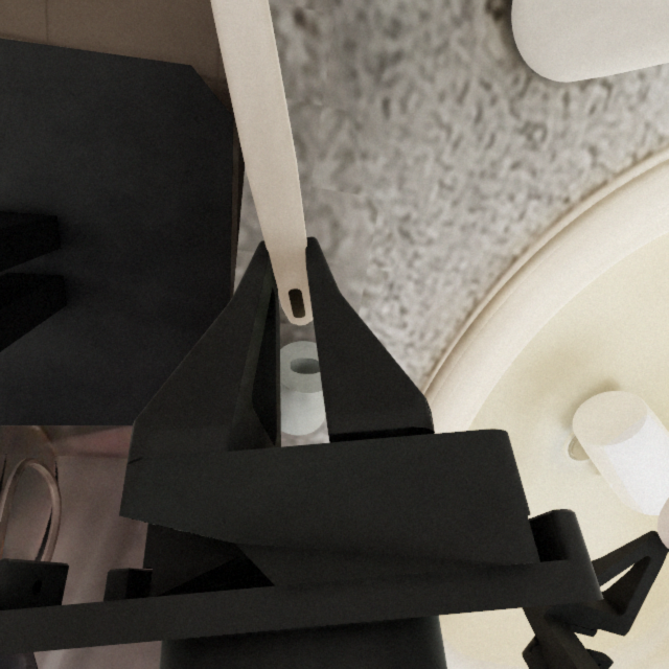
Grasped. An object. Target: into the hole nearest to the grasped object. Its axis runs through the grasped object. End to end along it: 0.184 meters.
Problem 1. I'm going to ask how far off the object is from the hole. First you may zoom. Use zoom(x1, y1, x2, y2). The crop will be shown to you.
zoom(190, 230, 360, 400)
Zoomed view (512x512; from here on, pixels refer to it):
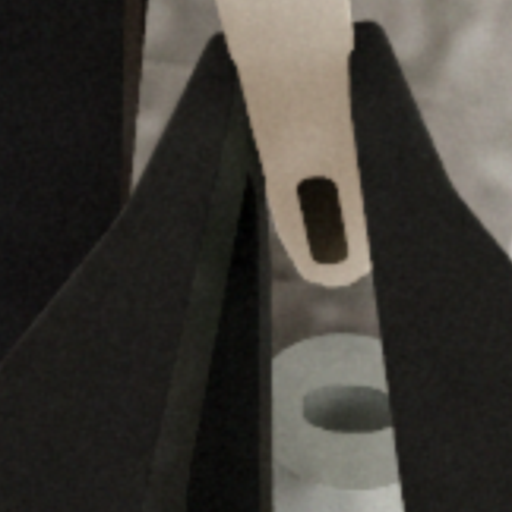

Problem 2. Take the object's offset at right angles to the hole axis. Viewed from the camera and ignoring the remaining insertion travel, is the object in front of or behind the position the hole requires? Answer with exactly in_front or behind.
behind

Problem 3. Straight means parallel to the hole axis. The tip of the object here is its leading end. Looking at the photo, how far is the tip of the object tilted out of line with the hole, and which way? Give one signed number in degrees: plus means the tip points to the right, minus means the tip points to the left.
11°

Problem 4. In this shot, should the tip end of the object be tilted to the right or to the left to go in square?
It should be tilted to the left.

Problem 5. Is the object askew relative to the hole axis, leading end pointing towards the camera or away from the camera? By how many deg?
Away, 11°

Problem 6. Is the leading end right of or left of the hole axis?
Left

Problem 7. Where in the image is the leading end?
[337, 276]

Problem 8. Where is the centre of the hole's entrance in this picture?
[350, 408]

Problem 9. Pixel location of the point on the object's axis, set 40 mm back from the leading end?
[297, 69]

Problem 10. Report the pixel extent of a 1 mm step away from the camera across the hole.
5.6

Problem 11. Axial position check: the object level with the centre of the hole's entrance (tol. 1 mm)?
No

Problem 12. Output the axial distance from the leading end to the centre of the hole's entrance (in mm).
25.1 mm

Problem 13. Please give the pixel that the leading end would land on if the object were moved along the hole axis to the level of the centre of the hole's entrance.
[317, 392]
